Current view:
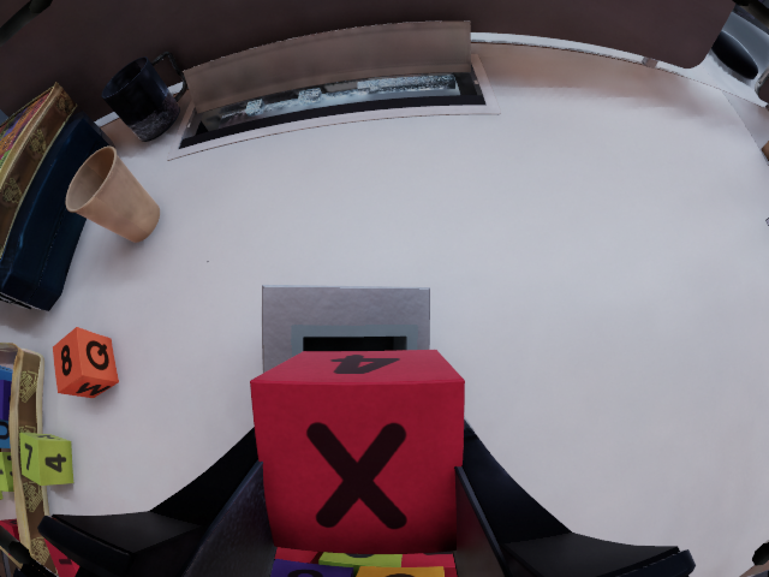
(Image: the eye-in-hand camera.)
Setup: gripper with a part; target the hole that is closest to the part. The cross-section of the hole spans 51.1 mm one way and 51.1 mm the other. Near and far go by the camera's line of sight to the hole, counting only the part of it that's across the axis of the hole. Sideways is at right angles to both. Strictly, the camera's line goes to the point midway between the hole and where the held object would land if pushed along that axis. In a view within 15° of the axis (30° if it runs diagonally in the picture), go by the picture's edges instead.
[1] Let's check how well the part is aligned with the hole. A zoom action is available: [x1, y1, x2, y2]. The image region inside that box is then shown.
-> [220, 317, 480, 577]
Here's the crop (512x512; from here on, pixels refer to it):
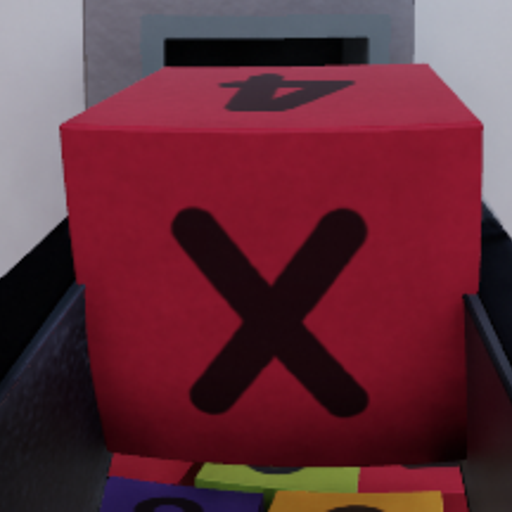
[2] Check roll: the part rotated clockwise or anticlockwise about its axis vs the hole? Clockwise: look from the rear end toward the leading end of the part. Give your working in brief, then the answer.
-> Across its leading end, its midline runs from (169, 191) to (428, 190)
Matched to the hole, that would run from (169, 188) to (428, 193)
So it's rolled about 2° anticlockwise
=> Anticlockwise
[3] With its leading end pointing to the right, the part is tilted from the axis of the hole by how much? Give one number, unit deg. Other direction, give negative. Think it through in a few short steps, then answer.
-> Leading end at (297, 193)
50 mm back along its center line: (272, 322)
If it were straight, that would be at (375, 317)
The difference has a component of 87.9 px to the left
At about 8.09 px/mm, that's 87.9 / 8.09 = 10.9 mm
Its rear end leans asin(10.9 / 50) = 13° that way, so its leading end points to the right
=> +13
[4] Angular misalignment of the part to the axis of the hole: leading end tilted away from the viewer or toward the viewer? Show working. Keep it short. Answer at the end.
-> Leading end at (297, 193)
50 mm back along its center line: (272, 322)
If it were straight, that would be at (375, 317)
The difference has a component of 40.8 px toward the viewer
At about 6.73 px/mm, that's 40.8 / 6.73 = 6.1 mm
Its rear end leans asin(6.1 / 50) = 7° that way, so its leading end points away from the viewer
=> Away
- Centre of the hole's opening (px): (268, 139)
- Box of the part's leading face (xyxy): [162, 62, 428, 303]
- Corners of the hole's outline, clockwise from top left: (164, 38), (368, 36), (365, 226), (170, 237)
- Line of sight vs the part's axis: 19°
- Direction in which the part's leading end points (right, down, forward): [0.02, 0.04, 1.00]
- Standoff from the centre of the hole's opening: 41.6 mm
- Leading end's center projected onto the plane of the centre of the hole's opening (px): (266, 140)
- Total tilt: 14°
